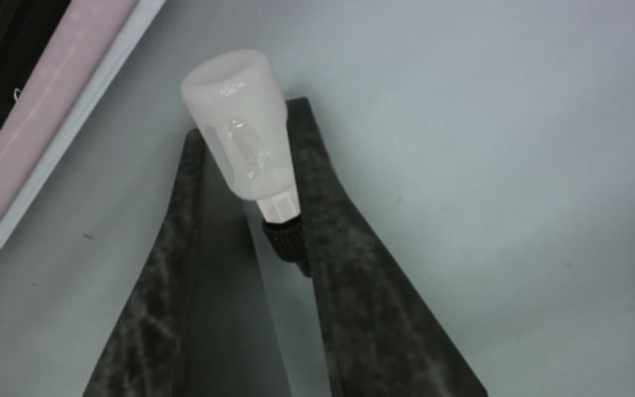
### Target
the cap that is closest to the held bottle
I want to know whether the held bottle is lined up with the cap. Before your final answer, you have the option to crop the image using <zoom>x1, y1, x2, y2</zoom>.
<zoom>100, 20, 380, 300</zoom>
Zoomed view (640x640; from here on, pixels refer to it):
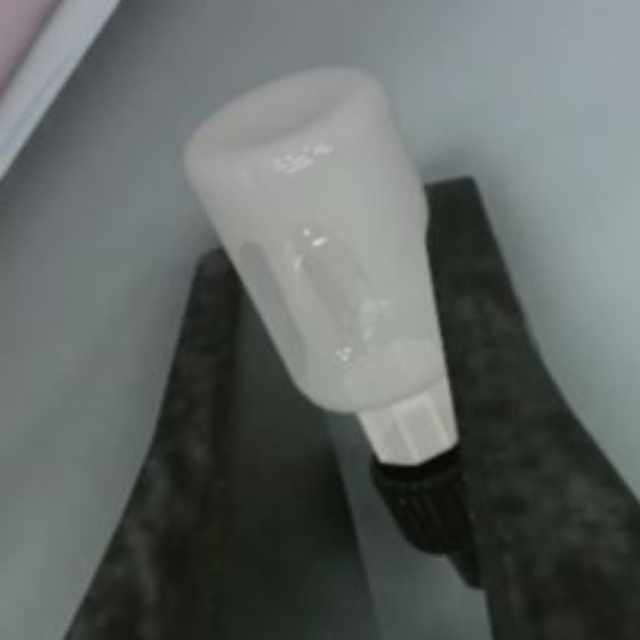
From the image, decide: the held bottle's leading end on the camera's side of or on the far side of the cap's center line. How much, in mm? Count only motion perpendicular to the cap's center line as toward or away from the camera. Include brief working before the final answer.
Leading end at (419, 430), cap at (426, 445)
Gap along the axis ≈ 6.6 mm
Pushed straight in, it lands at (439, 471)
Its miss has a component of 29.2 px towards the camera
Scale that way ≈ 4.65 px/mm
Offset = 29.2 / 4.65 = 6.3 mm
=> camera's side, 6.3 mm
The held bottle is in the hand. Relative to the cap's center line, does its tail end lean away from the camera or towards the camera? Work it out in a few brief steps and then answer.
If it were straight, the held bottle would be seen about 57° from end-on
It's seen about 54° from end-on
Its tail end leans 57 - 54 = 3° towards the camera, so its leading end points away from the camera
=> towards
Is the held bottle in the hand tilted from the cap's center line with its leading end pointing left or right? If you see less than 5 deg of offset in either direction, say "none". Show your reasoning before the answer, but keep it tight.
Leading end at (419, 430)
30 mm back along its center line: (320, 210)
If it were straight, that would be at (314, 207)
The difference has a component of 4.3 px right
At about 9.92 px/mm, that's 4.3 / 9.92 = 0.4 mm
Its tail end leans asin(0.4 / 30) = 1° that way, so its leading end points left
=> none
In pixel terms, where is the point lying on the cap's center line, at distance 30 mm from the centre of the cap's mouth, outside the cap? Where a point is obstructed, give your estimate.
(330, 240)
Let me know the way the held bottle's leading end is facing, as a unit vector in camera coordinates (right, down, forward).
[0.29, 0.75, 0.59]
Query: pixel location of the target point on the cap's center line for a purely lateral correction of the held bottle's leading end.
(407, 404)
